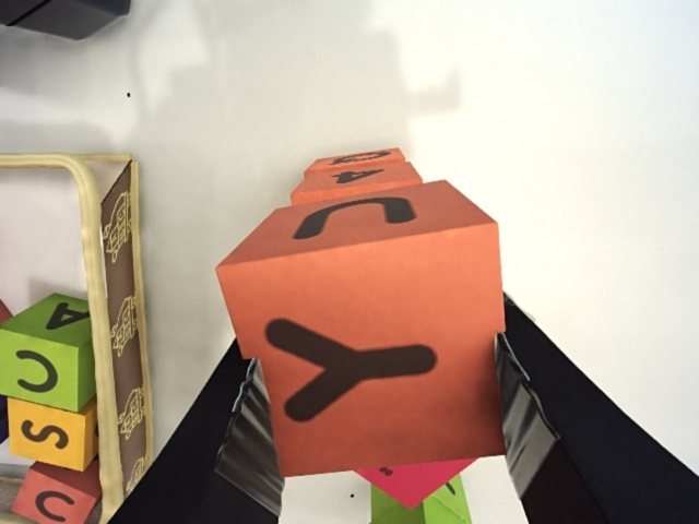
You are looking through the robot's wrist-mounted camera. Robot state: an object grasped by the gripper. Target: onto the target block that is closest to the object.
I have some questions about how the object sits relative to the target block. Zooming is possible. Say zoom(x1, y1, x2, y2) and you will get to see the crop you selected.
zoom(90, 104, 510, 524)
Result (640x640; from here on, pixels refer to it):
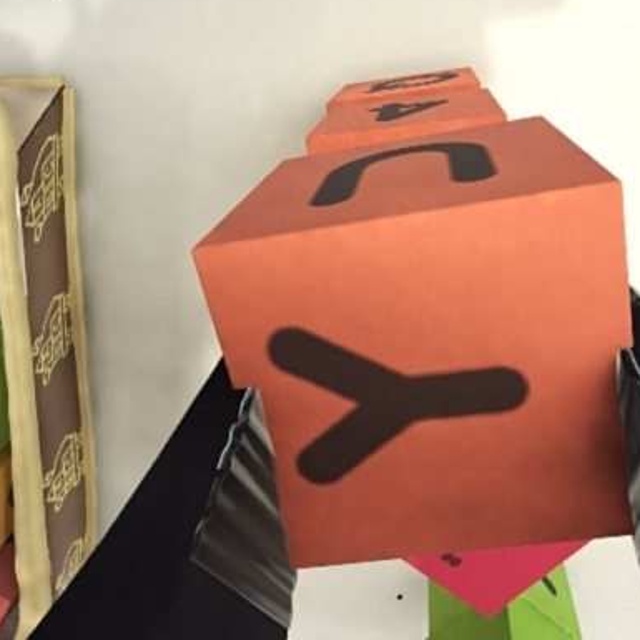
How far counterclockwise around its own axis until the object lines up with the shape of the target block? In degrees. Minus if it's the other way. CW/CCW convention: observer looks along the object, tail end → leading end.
-3.2
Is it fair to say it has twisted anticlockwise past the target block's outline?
Yes
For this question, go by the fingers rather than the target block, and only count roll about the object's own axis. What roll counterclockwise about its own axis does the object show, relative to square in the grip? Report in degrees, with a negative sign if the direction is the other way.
+1.5
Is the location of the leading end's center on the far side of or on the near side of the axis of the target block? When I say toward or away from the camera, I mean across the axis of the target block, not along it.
near side
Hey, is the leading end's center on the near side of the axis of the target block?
yes
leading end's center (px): x=430, y=258
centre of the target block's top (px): x=416, y=221
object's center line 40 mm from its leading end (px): x=432, y=363
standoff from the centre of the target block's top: 34.8 mm
